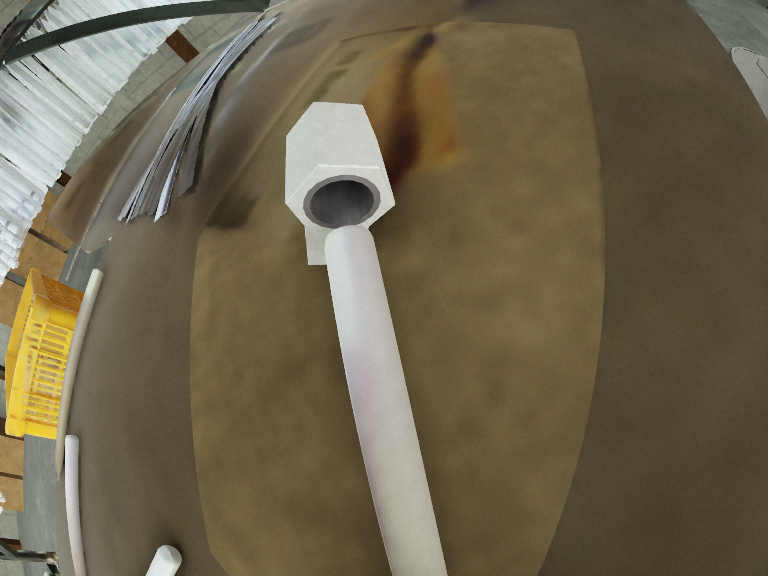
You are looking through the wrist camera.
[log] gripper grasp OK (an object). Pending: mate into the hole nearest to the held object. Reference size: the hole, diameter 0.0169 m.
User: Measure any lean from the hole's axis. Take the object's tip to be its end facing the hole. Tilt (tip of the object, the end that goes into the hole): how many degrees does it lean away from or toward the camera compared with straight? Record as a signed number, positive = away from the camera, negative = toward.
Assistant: -5°
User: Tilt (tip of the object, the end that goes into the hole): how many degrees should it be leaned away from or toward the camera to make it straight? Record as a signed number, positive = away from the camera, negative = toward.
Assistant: 5°
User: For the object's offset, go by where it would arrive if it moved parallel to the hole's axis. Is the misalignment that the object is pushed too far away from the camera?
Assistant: No
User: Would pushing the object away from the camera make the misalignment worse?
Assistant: No
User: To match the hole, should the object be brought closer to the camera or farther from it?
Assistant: Farther
